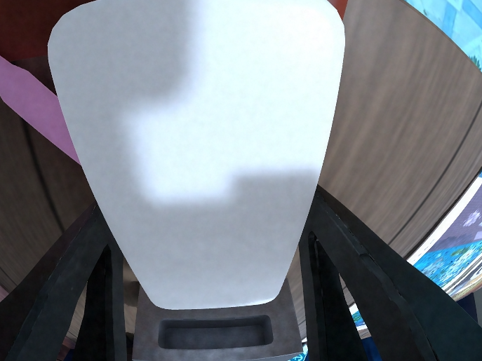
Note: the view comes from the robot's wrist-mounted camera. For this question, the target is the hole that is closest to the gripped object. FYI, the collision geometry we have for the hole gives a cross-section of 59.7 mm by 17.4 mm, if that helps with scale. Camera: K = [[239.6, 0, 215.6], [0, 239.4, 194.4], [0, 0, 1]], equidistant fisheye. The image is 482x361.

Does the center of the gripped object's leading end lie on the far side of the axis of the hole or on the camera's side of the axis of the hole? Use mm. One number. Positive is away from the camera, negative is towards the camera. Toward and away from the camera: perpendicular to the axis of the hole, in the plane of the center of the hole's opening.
15.6
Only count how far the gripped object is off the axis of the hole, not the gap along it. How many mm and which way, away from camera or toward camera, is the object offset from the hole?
15.6 mm away from the camera.
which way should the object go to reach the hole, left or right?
right
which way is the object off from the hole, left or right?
left
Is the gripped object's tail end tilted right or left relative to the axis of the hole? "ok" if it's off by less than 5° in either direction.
ok
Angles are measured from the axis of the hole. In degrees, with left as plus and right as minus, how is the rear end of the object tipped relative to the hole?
+3°
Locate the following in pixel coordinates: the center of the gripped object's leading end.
(215, 294)
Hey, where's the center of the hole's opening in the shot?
(215, 333)
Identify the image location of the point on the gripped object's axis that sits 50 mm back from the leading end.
(210, 231)
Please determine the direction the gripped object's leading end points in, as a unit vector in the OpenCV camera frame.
[0.03, 0.74, 0.67]
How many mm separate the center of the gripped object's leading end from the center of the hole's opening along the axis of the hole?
Hard to tell when looking along the axis: roughly 9 to 23 mm. A look from the side would help.
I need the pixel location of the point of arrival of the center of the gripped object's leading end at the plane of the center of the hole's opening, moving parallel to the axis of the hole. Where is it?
(214, 306)
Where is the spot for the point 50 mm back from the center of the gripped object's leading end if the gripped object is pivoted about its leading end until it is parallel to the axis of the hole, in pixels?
(218, 231)
